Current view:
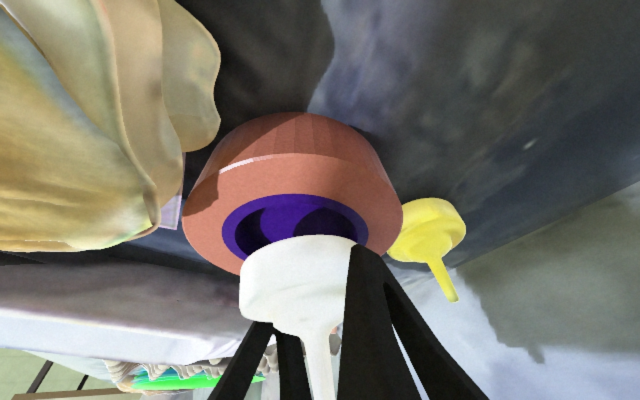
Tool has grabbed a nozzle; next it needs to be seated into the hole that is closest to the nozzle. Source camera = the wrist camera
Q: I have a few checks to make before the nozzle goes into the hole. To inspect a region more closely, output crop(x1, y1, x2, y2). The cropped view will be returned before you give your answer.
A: crop(230, 80, 550, 400)
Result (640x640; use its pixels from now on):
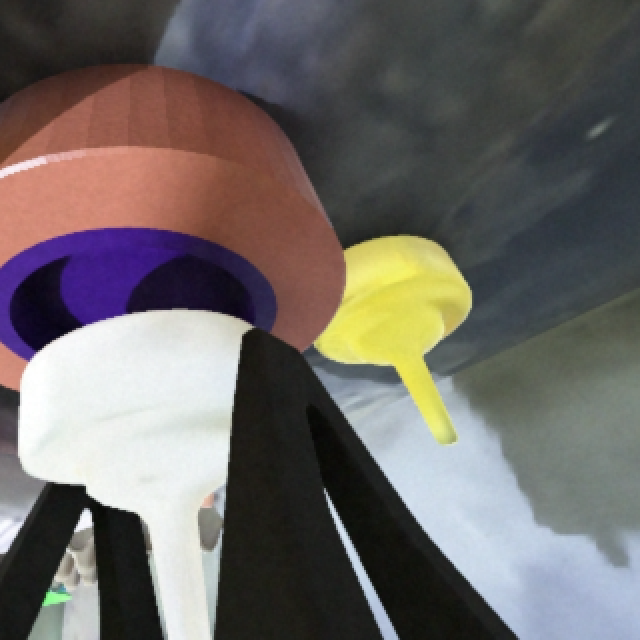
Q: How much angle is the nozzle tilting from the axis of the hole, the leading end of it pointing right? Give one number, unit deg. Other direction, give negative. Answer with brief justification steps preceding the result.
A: Leading end at (151, 369)
30 mm back along its center line: (174, 525)
If it were straight, that would be at (155, 526)
The difference has a component of 19.2 px right
At about 5.48 px/mm, that's 19.2 / 5.48 = 3.5 mm
Its rear end leans asin(3.5 / 30) = 7° that way, so its leading end points left
Answer: -7
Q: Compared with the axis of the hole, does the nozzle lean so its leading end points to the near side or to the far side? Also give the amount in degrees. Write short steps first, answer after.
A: If it were straight, the nozzle would be seen about 64° from end-on
It's seen about 68° from end-on
Its rear end leans 68 - 64 = 4° to the far side, so its leading end points to the near side
Answer: near side, 4 degrees
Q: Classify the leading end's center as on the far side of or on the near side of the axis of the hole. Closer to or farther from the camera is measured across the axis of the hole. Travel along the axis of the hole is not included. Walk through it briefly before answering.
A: Leading end at (151, 369), hole at (137, 325)
Gap along the axis ≈ 9.5 mm
Pushed straight in, it lands at (150, 333)
Its miss has a component of 8.8 px to the far side
Scale that way ≈ 2.18 px/mm
Offset = 8.8 / 2.18 = 4.0 mm
Answer: far side
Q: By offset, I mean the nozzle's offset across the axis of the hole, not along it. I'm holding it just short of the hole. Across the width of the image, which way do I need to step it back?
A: To the left.
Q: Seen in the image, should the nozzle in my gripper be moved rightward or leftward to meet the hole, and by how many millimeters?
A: Leftward, 3.2 mm
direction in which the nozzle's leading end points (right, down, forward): [-0.18, -0.75, 0.63]
